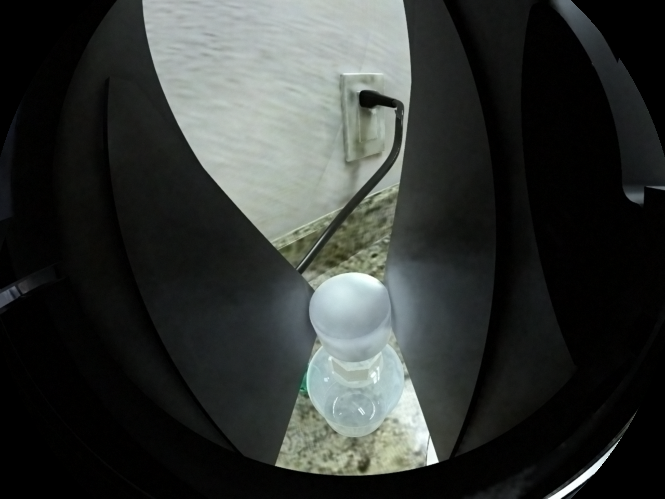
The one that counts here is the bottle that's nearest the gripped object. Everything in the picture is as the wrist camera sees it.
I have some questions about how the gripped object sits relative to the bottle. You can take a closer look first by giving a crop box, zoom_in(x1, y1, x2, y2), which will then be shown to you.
zoom_in(290, 300, 420, 430)
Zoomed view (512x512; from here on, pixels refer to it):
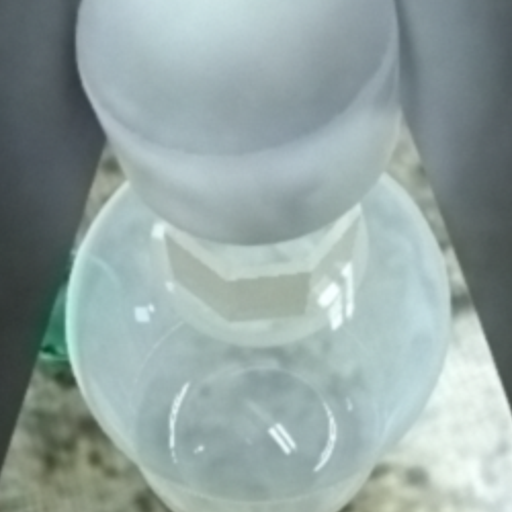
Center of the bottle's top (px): [258, 186]
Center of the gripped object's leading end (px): [256, 114]
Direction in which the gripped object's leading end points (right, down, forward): [0.19, 0.74, 0.65]
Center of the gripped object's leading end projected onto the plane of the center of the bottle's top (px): [256, 175]
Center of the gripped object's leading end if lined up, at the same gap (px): [258, 127]
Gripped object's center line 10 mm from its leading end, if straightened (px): [255, 61]
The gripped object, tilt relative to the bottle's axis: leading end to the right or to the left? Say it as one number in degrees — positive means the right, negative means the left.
6
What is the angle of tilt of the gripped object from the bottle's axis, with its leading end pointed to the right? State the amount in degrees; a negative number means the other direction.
6
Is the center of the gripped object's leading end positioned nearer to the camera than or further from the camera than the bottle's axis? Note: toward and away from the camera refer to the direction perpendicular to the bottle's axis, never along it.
Further
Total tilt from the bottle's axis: 6 degrees
